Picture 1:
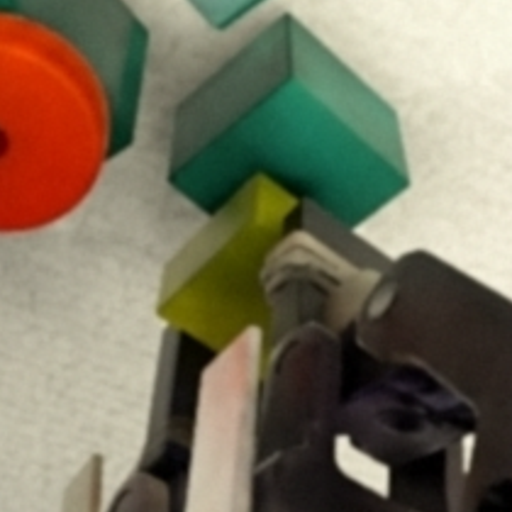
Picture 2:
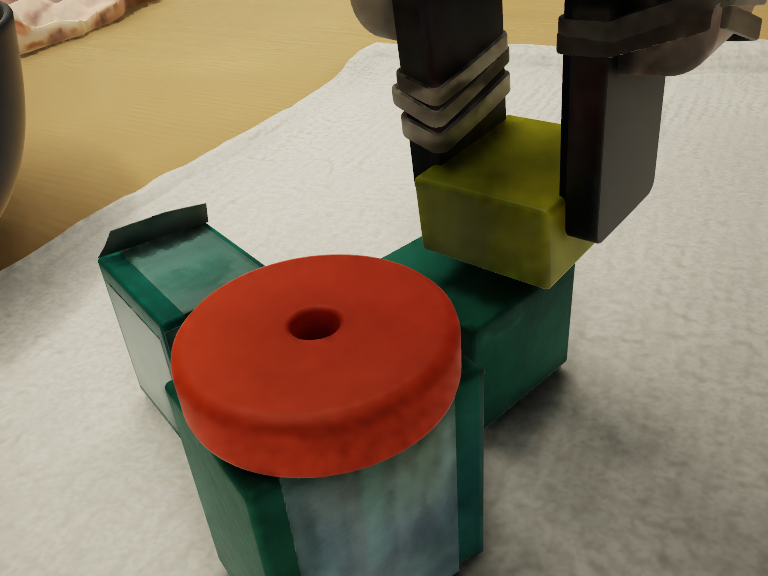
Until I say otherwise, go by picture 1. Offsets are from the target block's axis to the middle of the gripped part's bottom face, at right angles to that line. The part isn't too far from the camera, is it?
Yes, it is.
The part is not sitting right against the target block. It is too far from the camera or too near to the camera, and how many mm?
Too far from the camera, by 11.2 mm.
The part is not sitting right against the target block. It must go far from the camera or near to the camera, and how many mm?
Near to the camera, by 11.2 mm.
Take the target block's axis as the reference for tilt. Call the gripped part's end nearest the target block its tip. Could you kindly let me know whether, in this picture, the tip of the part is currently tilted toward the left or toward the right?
The tip is tilted toward the right.
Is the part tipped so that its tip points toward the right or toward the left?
Its tip points toward the right.
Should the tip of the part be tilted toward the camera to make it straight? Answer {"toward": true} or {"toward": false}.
{"toward": true}
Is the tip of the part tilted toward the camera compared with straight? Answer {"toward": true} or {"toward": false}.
{"toward": false}
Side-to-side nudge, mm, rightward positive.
3.3 mm
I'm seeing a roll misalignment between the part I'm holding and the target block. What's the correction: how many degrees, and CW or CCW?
5° CW
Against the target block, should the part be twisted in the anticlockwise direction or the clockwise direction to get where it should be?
clockwise
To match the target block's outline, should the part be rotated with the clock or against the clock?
with
